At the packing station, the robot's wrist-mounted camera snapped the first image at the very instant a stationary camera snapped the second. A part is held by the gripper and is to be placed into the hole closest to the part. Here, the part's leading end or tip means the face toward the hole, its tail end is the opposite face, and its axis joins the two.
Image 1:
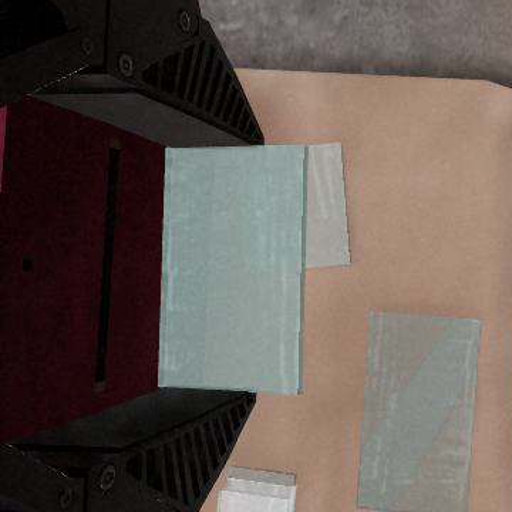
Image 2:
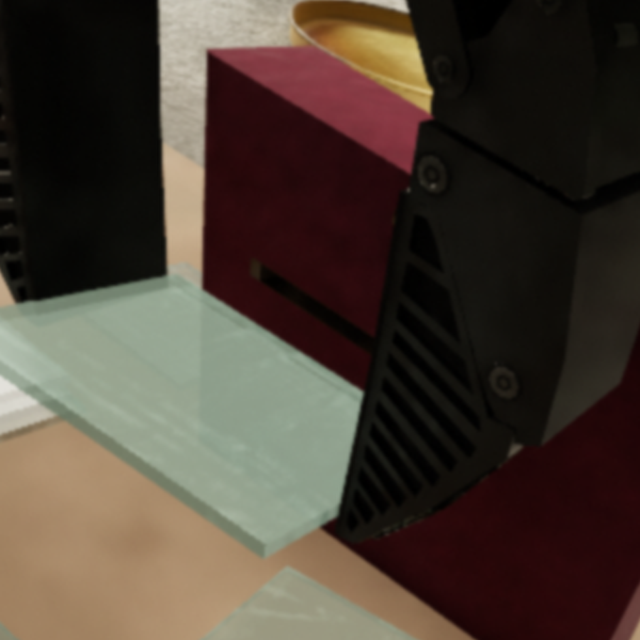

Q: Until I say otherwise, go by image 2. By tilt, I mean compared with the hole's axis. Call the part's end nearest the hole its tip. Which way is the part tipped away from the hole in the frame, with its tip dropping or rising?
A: dropping
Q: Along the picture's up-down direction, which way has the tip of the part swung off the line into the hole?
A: Downward
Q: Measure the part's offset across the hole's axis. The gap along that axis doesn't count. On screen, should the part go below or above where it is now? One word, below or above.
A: below
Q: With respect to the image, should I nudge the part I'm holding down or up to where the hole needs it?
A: down
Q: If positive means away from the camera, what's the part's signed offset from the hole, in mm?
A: -4 mm
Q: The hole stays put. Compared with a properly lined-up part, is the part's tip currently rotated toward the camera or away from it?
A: The tip is rotated 5° away from the camera.
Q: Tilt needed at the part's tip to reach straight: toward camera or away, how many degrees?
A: Toward, 5°
